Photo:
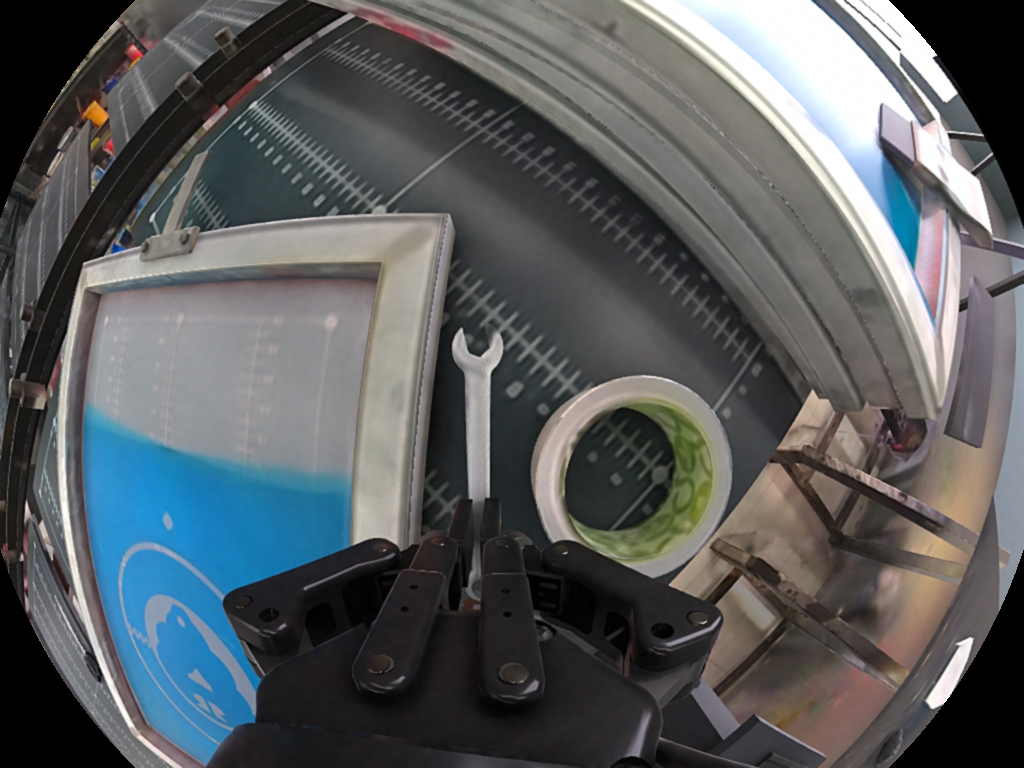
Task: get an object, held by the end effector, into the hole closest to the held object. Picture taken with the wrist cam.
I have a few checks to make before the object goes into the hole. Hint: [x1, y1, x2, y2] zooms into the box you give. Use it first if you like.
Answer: [370, 480, 570, 680]
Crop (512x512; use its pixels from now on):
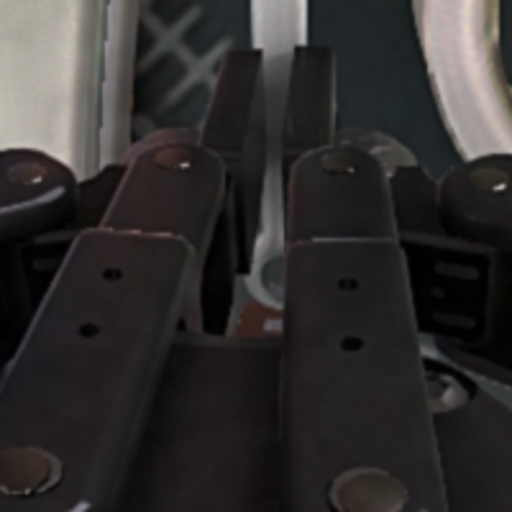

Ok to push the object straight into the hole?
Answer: Not yet. Swing the object's back end 10 degrees farther from the camera, pivoting on its leading end. Twist it 3 degrees clockwise, as seen from its back end. Shift the object 4.3 mm right and 10.6 mm farther from the camera. Then push it straight in.
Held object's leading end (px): [287, 303]
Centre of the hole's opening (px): [309, 325]
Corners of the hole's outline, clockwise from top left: [270, 319], [350, 320], [349, 331], [268, 330]
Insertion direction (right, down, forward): [0.01, 0.99, -0.10]
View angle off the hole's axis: 61 degrees
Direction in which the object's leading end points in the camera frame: [0.00, 1.00, 0.07]
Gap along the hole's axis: 10.8 mm
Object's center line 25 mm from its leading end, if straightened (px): [283, 187]
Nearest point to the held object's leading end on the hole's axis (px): [308, 280]
